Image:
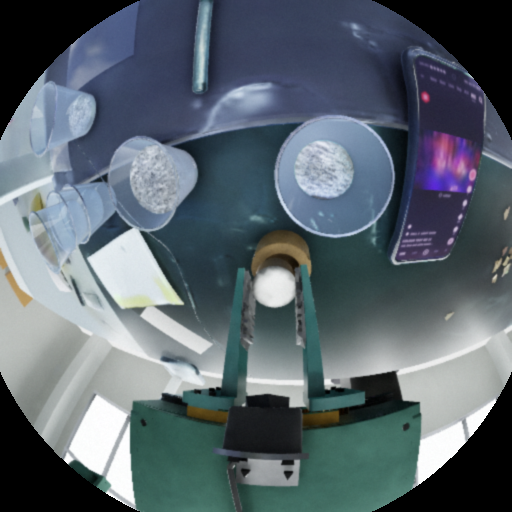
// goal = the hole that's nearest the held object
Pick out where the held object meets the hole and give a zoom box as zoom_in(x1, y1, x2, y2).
zoom_in(240, 210, 340, 310)
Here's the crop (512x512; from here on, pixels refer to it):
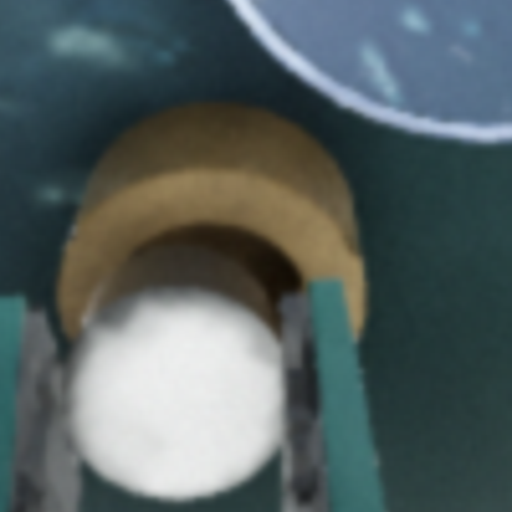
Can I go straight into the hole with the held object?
No. Tilt the held object's rear end 12° away from the viewer, pivoting on its leading end. Move the held object 4 mm to the right and 2 mm toward the viewer. Then push it straight in.
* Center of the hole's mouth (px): [210, 308]
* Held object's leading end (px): [179, 332]
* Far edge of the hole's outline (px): [200, 385]
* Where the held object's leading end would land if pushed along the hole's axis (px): [182, 315]
